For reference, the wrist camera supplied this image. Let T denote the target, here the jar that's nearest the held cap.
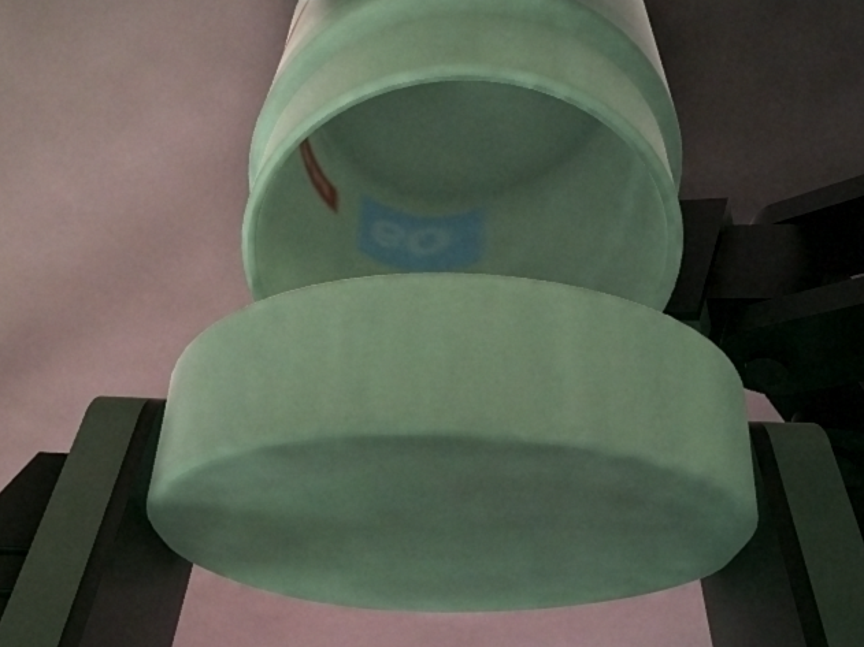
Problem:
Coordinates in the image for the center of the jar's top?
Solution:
(459, 272)
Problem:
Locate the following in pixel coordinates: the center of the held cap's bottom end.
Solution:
(451, 415)
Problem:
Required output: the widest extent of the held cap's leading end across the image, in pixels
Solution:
573 px
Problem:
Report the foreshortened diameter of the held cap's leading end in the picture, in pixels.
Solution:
240 px
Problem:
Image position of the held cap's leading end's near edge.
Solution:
(456, 264)
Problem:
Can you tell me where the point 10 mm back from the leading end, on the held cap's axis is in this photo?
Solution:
(449, 513)
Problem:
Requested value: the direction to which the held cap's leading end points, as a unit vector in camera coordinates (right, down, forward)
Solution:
[0.05, -0.89, 0.46]
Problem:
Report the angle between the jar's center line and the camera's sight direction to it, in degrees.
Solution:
38.7°
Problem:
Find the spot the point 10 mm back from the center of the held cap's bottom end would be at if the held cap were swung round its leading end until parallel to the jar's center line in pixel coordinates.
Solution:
(448, 496)
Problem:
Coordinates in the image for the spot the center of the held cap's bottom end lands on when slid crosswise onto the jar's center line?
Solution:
(456, 369)
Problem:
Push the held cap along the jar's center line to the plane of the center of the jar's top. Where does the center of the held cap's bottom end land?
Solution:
(454, 318)
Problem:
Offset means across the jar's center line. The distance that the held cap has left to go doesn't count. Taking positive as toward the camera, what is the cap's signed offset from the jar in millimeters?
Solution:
-6.5 mm
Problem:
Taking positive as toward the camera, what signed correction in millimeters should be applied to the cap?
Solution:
+6.5 mm
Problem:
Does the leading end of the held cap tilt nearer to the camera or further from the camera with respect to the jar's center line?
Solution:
nearer
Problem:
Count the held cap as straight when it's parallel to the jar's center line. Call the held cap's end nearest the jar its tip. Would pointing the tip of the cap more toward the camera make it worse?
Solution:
Yes
